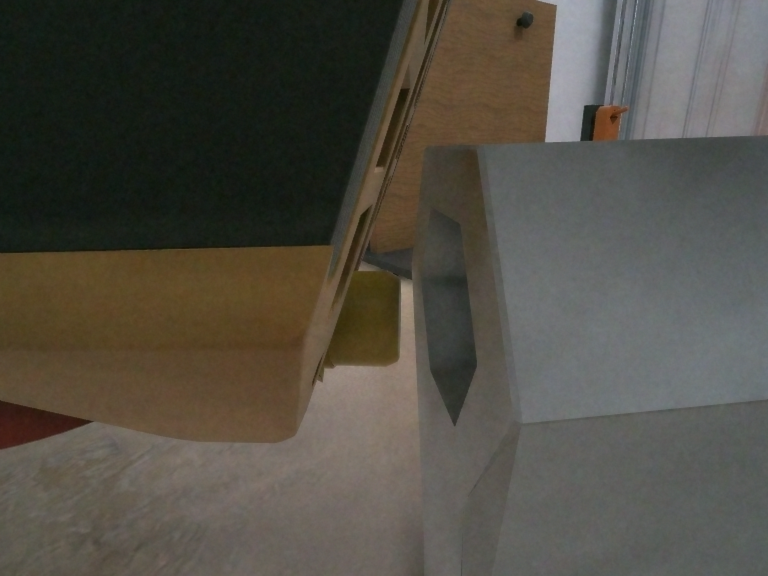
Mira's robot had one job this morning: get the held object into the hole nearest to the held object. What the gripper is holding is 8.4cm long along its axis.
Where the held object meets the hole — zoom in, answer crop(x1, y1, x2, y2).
crop(140, 70, 590, 520)
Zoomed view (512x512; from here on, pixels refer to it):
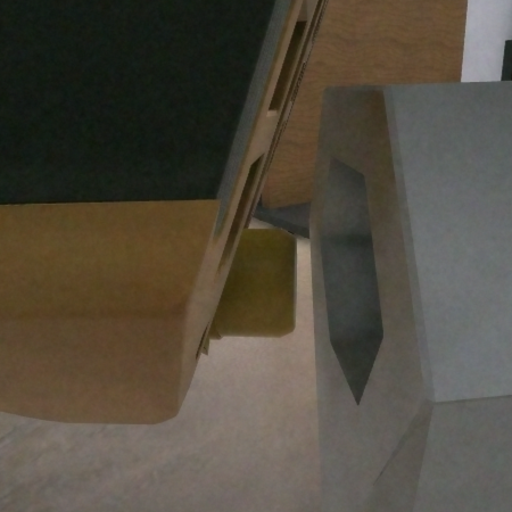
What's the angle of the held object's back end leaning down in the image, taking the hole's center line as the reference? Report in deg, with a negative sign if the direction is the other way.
-5
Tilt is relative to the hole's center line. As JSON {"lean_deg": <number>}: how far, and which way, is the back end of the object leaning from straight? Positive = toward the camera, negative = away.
{"lean_deg": -9}
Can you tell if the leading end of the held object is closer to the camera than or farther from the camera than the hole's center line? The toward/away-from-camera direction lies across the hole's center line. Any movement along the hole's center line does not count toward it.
farther
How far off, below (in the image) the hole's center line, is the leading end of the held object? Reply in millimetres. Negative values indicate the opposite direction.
1
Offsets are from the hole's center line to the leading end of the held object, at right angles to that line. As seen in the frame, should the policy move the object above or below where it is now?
Above
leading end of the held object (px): (295, 283)
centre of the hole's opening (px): (343, 274)
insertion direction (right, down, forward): [0.99, -0.06, 0.09]
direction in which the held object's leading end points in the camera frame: [1.00, 0.02, -0.06]
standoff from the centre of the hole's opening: 6 mm
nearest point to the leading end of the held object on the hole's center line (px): (300, 278)
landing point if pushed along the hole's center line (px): (336, 280)
